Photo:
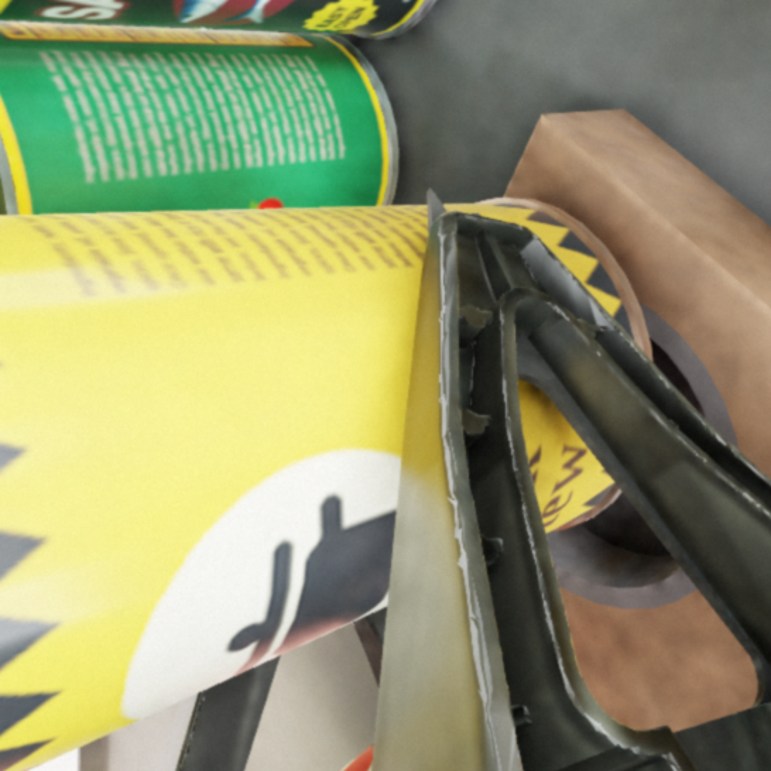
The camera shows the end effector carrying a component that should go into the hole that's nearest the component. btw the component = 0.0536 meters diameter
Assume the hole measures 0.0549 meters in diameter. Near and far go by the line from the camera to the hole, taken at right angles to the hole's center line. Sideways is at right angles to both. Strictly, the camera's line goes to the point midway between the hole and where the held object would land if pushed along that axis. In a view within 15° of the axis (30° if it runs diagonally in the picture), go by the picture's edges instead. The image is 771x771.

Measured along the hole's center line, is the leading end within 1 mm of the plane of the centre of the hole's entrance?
no

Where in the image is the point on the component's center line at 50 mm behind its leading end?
(231, 432)

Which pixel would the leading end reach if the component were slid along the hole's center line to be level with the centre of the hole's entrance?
(576, 342)

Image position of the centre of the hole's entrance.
(581, 449)

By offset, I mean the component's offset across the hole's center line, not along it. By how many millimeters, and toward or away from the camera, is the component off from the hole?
10.1 mm toward the camera.

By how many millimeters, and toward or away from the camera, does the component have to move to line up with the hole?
10.1 mm away from the camera.

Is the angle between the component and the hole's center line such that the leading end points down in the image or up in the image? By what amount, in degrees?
down, 6 degrees

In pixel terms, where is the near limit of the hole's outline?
(698, 399)

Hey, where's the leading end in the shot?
(518, 366)

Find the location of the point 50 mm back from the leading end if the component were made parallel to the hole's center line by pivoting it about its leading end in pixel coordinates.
(249, 475)

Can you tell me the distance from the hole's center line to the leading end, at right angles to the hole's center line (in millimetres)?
20.3 mm
